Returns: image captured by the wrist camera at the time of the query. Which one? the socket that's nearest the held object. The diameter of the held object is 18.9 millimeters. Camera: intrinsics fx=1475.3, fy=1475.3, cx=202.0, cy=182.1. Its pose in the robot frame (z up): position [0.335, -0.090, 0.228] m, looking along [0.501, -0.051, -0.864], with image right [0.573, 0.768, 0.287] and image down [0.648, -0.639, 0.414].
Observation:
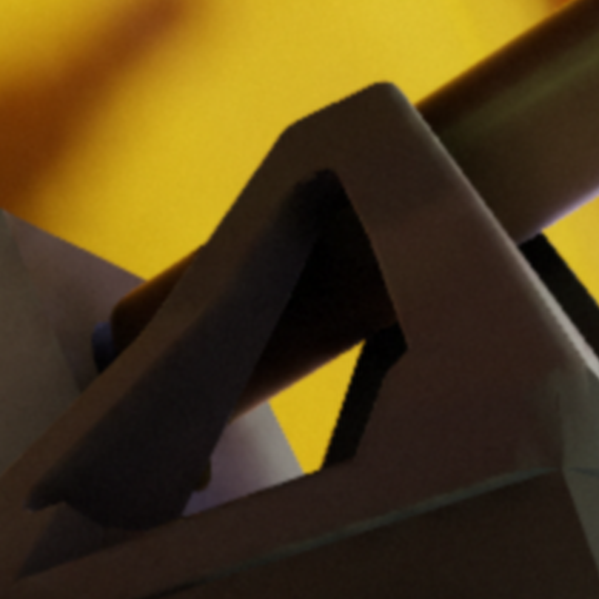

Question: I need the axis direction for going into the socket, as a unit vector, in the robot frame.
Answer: [0.01, -0.98, -0.20]
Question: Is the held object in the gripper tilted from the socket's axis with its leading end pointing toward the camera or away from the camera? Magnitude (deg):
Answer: Away, 2.0°
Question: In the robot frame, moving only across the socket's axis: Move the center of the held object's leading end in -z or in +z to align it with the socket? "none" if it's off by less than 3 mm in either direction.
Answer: none
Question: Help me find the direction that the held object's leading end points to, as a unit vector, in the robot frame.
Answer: [0.03, -0.97, -0.23]
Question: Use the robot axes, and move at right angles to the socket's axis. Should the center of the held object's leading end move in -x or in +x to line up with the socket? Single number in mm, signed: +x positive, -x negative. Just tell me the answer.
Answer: 3.6
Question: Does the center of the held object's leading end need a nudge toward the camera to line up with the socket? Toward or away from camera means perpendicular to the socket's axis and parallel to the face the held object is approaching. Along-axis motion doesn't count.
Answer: No
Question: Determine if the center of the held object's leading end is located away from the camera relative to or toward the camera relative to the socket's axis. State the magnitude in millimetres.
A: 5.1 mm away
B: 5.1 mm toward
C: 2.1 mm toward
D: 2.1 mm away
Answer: C
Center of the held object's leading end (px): (156, 373)
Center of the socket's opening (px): (152, 404)
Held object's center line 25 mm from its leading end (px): (332, 259)
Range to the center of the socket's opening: 17.6 cm
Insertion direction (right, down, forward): [-0.80, 0.55, 0.23]
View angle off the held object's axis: 69.0°
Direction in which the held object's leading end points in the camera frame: [-0.80, 0.54, 0.27]
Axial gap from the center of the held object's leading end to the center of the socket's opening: 3.2 mm
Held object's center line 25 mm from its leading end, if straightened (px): (332, 256)
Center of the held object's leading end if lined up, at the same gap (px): (174, 390)
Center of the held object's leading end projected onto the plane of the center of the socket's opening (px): (134, 387)
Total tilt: 2.1°
